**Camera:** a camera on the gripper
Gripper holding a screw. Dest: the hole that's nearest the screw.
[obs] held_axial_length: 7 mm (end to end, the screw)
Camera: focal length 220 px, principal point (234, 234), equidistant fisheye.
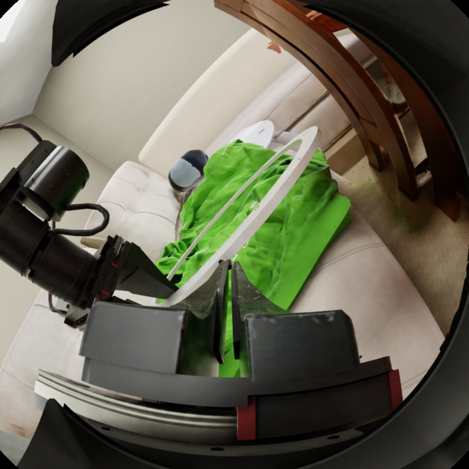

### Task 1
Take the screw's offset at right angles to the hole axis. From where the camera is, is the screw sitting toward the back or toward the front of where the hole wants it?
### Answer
front
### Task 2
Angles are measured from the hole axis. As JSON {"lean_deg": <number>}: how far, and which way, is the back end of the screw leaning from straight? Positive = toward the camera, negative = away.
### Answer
{"lean_deg": -16}
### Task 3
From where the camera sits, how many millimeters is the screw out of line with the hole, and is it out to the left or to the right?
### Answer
5.1 mm, to the right
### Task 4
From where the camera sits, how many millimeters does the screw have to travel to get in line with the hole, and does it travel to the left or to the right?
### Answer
5.1 mm, to the left
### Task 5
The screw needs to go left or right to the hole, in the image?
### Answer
Left
